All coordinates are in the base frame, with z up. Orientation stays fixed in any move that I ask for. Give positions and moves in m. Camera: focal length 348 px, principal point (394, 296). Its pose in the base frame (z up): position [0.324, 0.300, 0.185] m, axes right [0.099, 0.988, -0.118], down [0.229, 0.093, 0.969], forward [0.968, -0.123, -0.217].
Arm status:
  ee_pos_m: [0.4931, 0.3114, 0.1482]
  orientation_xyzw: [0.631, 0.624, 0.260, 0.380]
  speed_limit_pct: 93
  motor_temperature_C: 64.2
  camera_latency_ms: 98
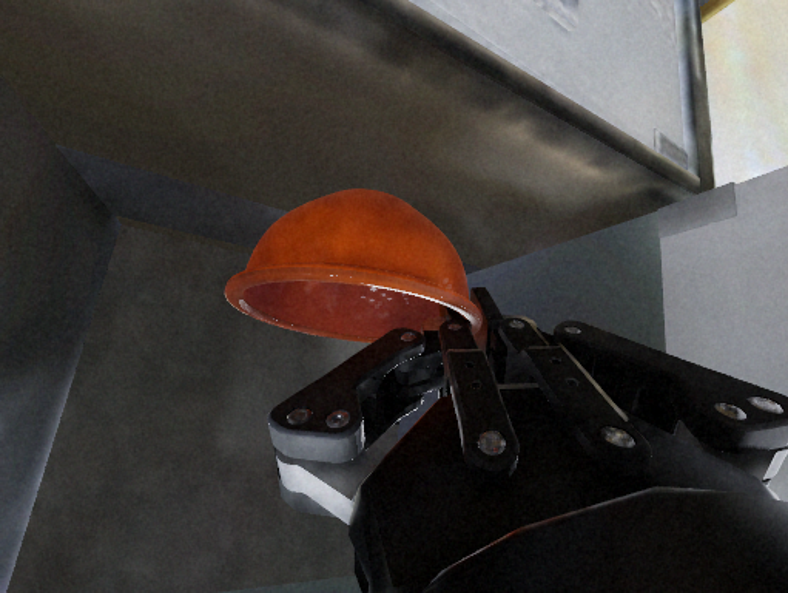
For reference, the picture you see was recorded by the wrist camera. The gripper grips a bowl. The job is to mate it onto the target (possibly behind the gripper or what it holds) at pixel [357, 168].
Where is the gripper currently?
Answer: [0.4931, 0.3114, 0.1482]
